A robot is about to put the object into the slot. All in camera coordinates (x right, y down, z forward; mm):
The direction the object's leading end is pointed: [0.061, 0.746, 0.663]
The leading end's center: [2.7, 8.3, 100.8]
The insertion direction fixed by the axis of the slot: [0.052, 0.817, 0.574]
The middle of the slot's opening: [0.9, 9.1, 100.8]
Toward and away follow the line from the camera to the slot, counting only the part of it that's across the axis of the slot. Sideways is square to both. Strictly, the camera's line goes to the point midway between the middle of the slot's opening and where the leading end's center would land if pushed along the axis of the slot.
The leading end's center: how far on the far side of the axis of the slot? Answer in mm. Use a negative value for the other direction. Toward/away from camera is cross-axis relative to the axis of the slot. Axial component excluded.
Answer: 0.5
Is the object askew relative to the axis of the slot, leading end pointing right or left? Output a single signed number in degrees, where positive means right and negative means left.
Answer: 0.6
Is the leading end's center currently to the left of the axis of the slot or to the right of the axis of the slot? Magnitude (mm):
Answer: right, 1.8 mm
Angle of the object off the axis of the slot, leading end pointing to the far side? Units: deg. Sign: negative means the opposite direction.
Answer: 6.5
